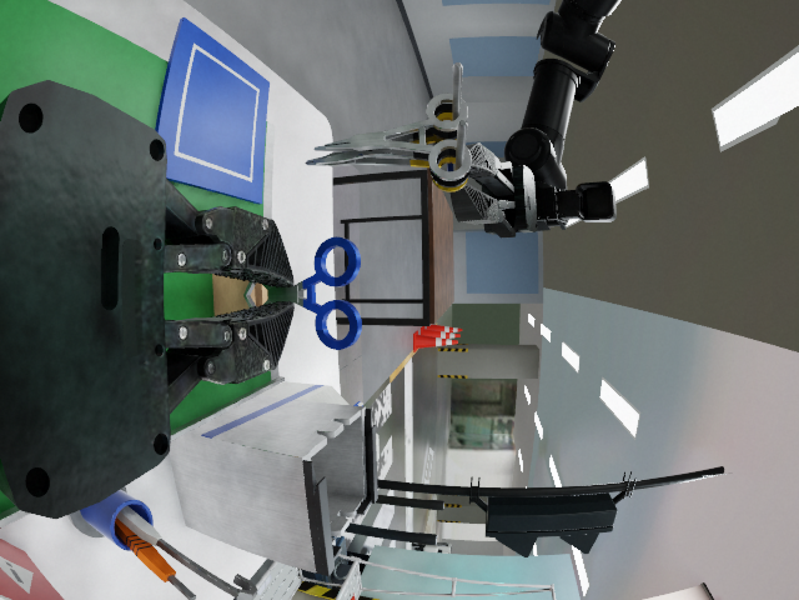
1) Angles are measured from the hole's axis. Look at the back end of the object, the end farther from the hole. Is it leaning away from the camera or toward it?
Toward it
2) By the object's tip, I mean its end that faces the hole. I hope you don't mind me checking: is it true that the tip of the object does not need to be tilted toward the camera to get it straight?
No
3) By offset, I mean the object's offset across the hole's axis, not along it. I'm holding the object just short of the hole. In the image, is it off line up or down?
down
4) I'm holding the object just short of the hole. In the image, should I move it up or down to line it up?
up
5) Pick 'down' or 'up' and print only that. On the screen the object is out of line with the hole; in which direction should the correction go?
up
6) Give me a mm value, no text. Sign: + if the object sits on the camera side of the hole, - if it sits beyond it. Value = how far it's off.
19
